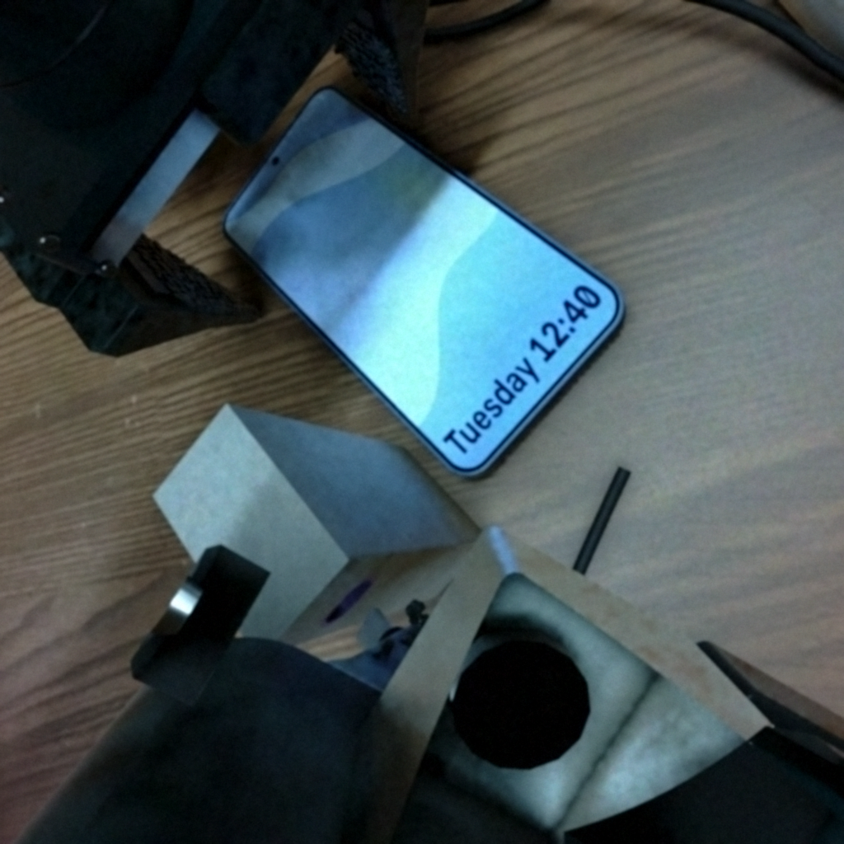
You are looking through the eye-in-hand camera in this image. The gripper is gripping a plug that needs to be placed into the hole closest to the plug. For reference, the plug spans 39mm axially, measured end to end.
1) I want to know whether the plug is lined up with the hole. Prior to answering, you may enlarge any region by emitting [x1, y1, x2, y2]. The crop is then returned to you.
[300, 550, 400, 650]
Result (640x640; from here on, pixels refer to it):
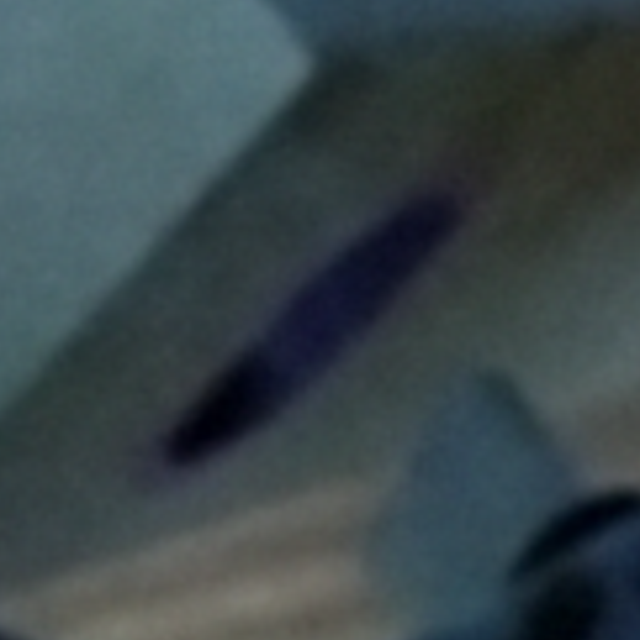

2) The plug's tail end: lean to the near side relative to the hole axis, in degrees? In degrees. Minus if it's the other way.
25

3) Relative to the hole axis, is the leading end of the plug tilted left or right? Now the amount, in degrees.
1° right

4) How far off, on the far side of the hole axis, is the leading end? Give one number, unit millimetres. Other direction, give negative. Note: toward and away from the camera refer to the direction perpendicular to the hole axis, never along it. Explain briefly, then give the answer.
Leading end at (429, 466), hole at (313, 330)
Gap along the axis ≈ 6.0 mm
Pushed straight in, it lands at (322, 326)
Its miss has a component of 2.8 px to the far side
Scale that way ≈ 7.56 px/mm
Offset = 2.8 / 7.56 = 0.4 mm
Answer: 0.4
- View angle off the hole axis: 75°
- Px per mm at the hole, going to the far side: 7.6
